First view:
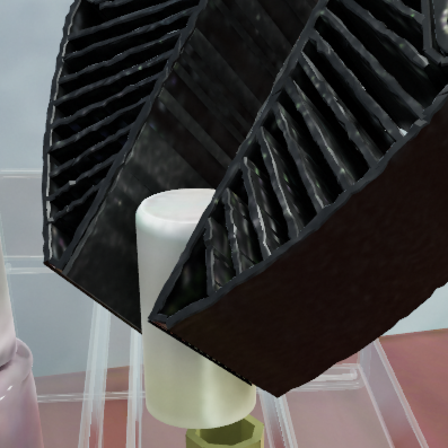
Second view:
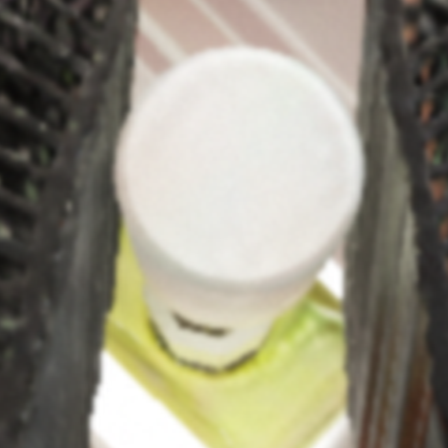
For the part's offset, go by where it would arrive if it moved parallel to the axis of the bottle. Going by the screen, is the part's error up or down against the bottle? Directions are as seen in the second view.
The error is up on the screen.

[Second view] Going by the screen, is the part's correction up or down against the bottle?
The correction is down on the screen.

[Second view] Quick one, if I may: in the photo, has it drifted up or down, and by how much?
Up, 3.8 mm

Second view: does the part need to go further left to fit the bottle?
yes

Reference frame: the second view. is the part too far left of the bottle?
no
